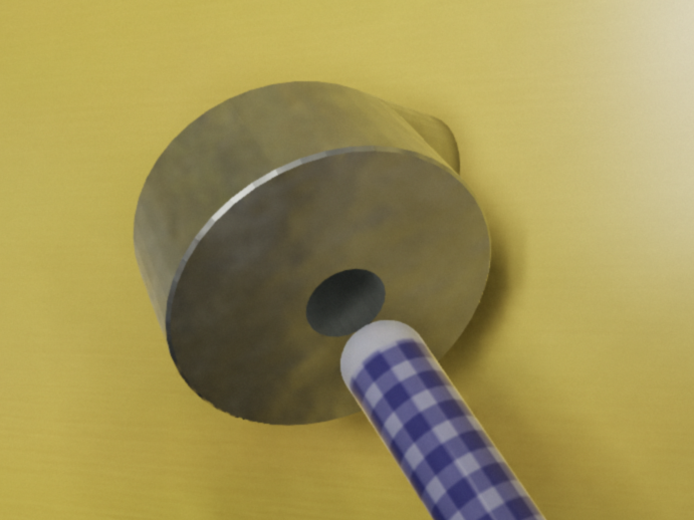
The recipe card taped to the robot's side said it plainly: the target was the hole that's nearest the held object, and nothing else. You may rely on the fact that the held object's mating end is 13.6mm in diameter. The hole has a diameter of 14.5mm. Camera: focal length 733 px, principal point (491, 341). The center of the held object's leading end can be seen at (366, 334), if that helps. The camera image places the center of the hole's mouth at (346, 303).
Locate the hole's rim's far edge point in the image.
(362, 328)

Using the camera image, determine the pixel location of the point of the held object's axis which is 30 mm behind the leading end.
(463, 483)

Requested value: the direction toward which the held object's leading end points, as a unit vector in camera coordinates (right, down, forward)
[-0.53, -0.70, 0.48]

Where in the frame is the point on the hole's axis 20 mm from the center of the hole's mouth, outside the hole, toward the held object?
(395, 378)

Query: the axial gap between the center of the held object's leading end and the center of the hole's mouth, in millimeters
12.2 mm

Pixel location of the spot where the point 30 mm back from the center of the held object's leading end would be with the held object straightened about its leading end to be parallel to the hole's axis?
(455, 470)

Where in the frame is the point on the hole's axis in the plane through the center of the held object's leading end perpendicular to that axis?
(375, 347)

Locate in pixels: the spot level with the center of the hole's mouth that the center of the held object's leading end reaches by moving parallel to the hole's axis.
(338, 290)

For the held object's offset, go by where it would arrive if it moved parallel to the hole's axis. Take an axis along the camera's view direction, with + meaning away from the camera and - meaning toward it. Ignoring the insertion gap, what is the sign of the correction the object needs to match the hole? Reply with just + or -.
+

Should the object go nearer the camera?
No

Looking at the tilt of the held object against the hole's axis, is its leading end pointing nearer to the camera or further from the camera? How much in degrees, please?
Nearer, 9°
